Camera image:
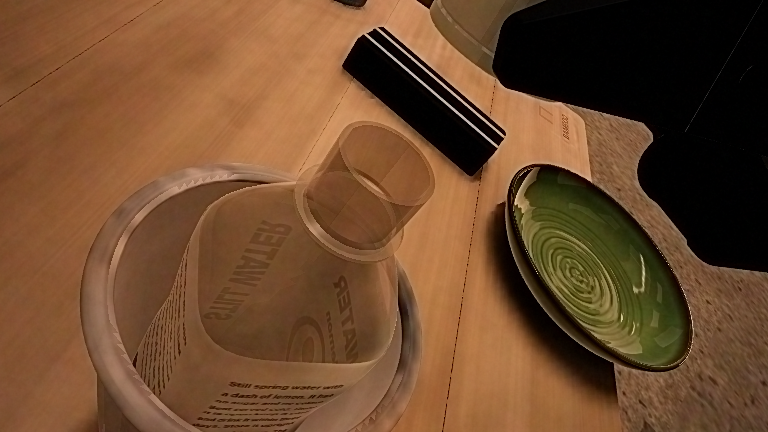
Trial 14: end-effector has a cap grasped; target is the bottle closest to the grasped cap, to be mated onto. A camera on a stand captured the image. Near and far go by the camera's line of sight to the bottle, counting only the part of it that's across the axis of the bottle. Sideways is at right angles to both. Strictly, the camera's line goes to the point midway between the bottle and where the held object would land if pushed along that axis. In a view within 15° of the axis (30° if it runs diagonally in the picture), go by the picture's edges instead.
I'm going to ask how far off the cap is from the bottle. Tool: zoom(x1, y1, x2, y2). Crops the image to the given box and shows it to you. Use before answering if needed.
zoom(270, 0, 630, 360)
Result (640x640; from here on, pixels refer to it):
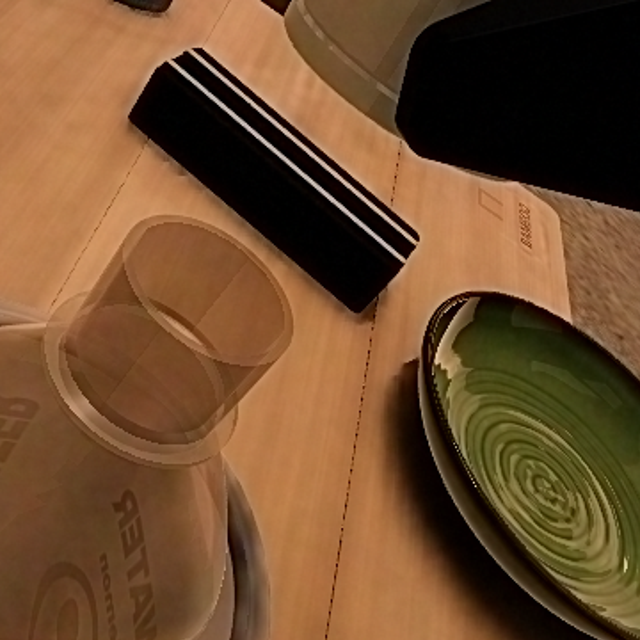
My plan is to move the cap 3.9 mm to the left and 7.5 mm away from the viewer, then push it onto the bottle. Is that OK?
No. That move goes the wrong way. Swing the cap's upper end 5° to the right and 5° toward the viewer, pivoting on its leading end. Move the cap 3.9 mm to the left and 7.5 mm toward the viewer. Then guide it straight on.
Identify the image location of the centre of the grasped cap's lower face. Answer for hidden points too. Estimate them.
[408, 93]
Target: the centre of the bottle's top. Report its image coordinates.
[211, 286]
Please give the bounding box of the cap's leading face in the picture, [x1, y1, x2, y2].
[281, 9, 529, 184]
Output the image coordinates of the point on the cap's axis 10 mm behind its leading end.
[463, 11]
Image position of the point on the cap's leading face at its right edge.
[529, 174]
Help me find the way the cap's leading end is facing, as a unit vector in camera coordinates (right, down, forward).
[-0.45, 0.68, 0.58]
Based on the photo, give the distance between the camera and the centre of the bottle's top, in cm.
12.1 cm
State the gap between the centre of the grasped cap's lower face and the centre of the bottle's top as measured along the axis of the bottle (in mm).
31.8 mm
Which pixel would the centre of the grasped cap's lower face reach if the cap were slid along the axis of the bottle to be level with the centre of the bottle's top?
[255, 279]
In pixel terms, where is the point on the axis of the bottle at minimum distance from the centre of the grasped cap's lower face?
[364, 90]
